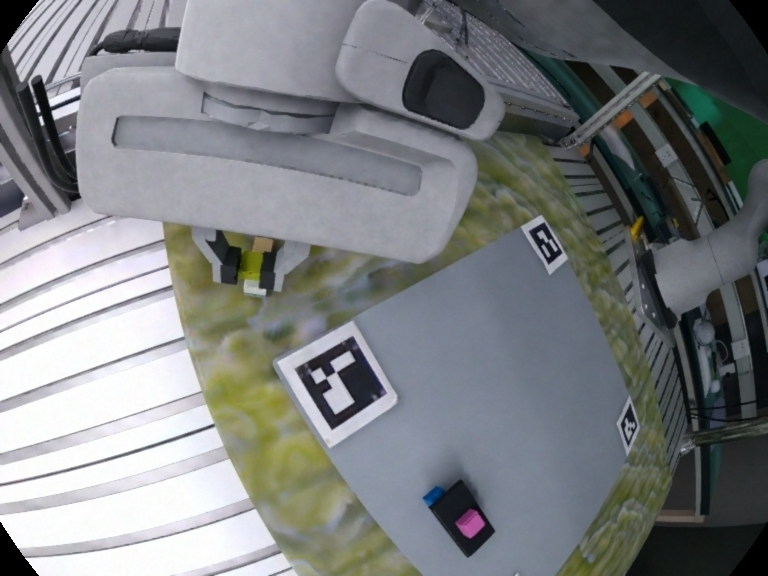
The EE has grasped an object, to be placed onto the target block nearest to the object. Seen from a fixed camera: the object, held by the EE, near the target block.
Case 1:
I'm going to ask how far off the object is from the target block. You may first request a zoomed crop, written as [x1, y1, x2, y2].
[190, 220, 290, 320]
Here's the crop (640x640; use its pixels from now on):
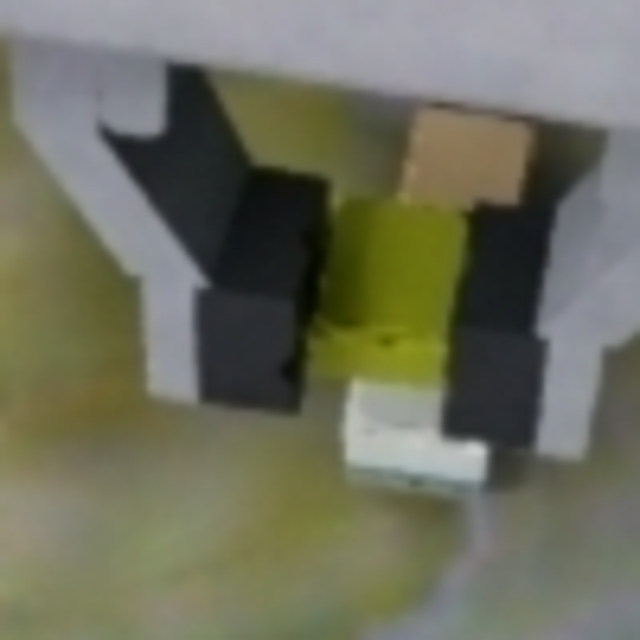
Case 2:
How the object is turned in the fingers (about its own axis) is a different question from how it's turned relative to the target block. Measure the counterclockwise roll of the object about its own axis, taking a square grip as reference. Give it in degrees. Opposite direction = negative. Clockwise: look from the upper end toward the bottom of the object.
2
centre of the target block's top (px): (431, 334)
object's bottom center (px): (395, 313)
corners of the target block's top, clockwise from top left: (387, 234), (507, 253), (478, 437), (353, 419)
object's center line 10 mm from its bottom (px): (393, 271)
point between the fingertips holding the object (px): (378, 392)
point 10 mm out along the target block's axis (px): (432, 297)
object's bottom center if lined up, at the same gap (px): (432, 293)
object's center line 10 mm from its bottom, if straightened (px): (394, 273)
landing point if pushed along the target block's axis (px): (396, 353)
